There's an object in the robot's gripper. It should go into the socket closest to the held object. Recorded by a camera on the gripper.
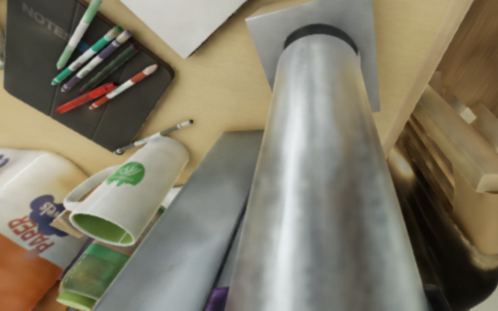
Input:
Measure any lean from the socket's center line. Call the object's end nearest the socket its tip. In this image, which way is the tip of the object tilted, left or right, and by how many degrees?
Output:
Left, 7 degrees

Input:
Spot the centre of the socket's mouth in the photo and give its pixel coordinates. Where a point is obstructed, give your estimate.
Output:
(317, 67)

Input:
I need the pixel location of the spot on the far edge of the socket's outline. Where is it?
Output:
(312, 101)

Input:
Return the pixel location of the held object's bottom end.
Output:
(317, 71)

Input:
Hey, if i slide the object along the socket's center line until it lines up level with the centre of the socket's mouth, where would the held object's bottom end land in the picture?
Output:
(318, 66)

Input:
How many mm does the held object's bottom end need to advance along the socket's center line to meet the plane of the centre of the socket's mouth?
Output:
10 mm

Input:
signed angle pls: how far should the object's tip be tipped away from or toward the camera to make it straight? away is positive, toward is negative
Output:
+10°

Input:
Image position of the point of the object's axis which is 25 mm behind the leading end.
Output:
(318, 89)
